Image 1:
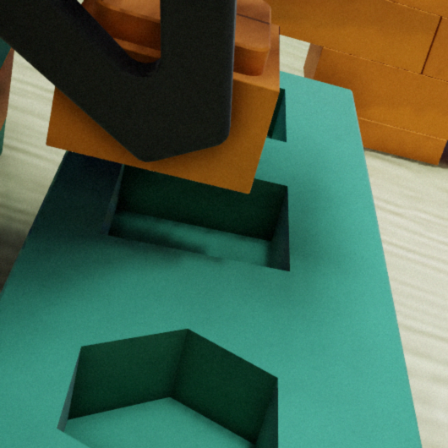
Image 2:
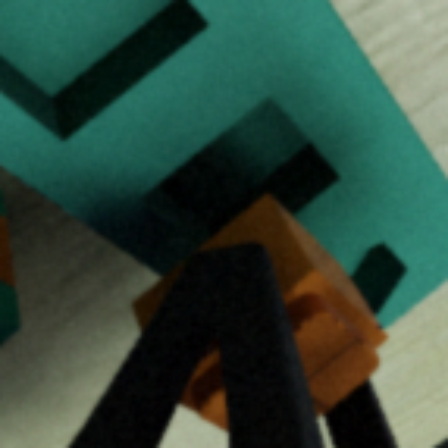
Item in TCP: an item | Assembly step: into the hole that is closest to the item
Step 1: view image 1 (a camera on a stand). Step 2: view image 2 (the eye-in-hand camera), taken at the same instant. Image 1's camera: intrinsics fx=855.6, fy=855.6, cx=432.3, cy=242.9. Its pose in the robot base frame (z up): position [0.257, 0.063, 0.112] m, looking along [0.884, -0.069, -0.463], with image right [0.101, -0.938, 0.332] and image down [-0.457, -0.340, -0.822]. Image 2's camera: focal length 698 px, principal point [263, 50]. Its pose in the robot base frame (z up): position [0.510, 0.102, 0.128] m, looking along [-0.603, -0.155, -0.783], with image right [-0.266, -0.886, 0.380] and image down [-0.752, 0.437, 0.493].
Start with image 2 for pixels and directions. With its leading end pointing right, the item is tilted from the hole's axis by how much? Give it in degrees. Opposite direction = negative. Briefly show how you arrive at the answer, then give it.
Leading end at [243, 282]
10 mm back along its center line: [263, 323]
If it were straight, that would be at [262, 323]
The difference has a component of 0.9 px right
At about 5.53 px/mm, that's 0.9 / 5.53 = 0.2 mm
Its back end leans asin(0.2 / 10) = 1° that way, so its leading end points left
Final answer: -1

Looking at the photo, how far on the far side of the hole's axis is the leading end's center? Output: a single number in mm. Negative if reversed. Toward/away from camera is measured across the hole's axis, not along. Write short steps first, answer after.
Image 2: leading end at [243, 282], hole at [246, 188]
Image 1: leading end at [162, 129], hole at [204, 207]
Let g be the gap along the axis, d the offset away from image 2's camera, and s the offset to the right in image 2
s ≈ -9.1 mm
In image 2 it looks 15.4 mm out along the axis: 0.73 g + 0.68 d + 0.03 s = 15.4
In image 1 it looks 11.6 mm out along the axis: 0.87 g - 0.49 d - 0.1 s = 11.6
Solving: g = 15.7 mm, d = 6.1 mm
Final answer: 6.1

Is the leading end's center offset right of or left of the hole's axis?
left

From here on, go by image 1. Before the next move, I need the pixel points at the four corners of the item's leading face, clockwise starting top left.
[83, 70], [254, 116], [249, 194], [45, 145]

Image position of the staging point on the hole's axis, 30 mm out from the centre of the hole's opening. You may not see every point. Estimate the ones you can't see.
[240, 63]

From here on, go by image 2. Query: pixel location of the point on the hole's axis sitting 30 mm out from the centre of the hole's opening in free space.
[308, 298]

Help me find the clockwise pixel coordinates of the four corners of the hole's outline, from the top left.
[137, 199], [269, 94], [341, 177], [225, 269]

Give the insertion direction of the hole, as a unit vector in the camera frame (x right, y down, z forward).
[-0.38, -0.49, 0.78]

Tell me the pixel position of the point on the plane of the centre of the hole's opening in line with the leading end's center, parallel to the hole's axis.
[216, 226]

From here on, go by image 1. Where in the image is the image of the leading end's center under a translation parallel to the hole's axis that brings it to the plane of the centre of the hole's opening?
[146, 204]
